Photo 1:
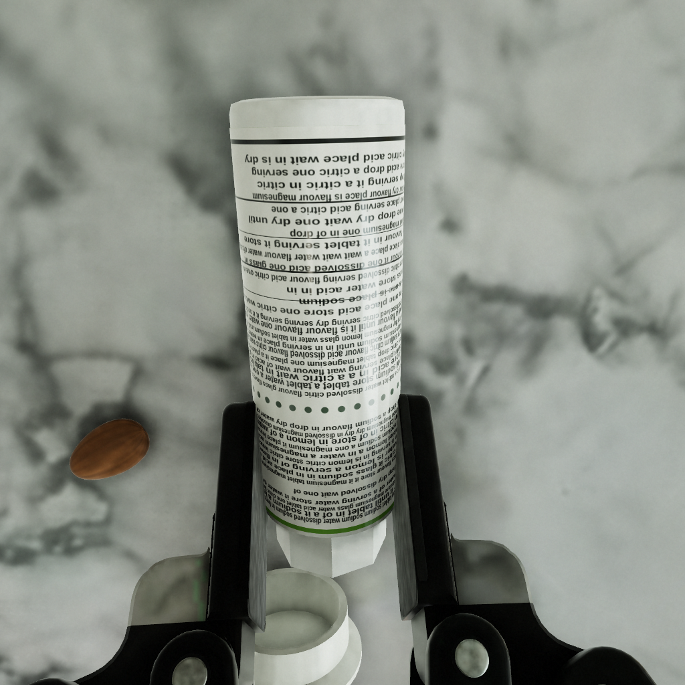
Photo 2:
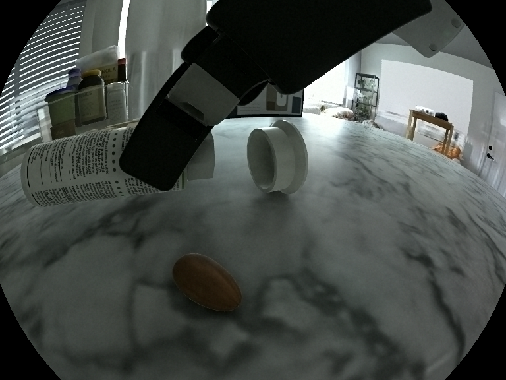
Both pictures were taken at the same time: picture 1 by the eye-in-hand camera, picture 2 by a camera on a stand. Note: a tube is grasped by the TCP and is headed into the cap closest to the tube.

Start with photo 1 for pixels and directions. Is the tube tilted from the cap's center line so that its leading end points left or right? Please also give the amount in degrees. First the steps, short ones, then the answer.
Leading end at (331, 537)
50 mm back along its center line: (324, 321)
If it were straight, that would be at (325, 313)
The difference has a component of 3.0 px left
At about 5.2 px/mm, that's 3.0 / 5.2 = 0.6 mm
Its back end leans asin(0.6 / 50) = 1° that way, so its leading end points right
=> Right, 1 degree

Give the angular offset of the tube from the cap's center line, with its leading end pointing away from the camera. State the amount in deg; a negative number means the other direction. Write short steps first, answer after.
Leading end at (331, 537)
50 mm back along its center line: (324, 321)
If it were straight, that would be at (325, 313)
The difference has a component of 6.4 px towards the camera
At about 1.1 px/mm, that's 6.4 / 1.1 = 5.8 mm
Its back end leans asin(5.8 / 50) = 7° that way, so its leading end points away from the camera
=> 7

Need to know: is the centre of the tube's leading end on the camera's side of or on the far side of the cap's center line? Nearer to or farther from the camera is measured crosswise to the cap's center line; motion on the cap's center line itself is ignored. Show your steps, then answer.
Photo 1: leading end at (331, 537), cap at (286, 606)
Photo 2: leading end at (208, 153), cap at (259, 160)
Let g be the gap along the axis, d the offset away from photo 1's camera, and s the offset to the right in photo 1
s ≈ 10.8 mm
In photo 1 it looks 12.7 mm out along the axis: 0.77 g + 0.63 d - 0.03 s = 12.7
In photo 2 it looks -7.3 mm across the axis (down is positive): 0.94 d - 0.34 s = -7.3
Solving: g = 20.1 mm, d = -3.9 mm
=> Camera's side
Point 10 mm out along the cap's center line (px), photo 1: (284, 569)
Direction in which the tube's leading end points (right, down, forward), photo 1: [0.02, 0.93, 0.36]
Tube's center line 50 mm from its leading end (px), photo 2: (99, 164)
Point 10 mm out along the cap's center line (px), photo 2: (238, 164)
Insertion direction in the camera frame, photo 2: [0.90, -0.21, 0.37]
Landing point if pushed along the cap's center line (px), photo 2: (249, 147)
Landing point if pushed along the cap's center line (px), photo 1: (333, 614)
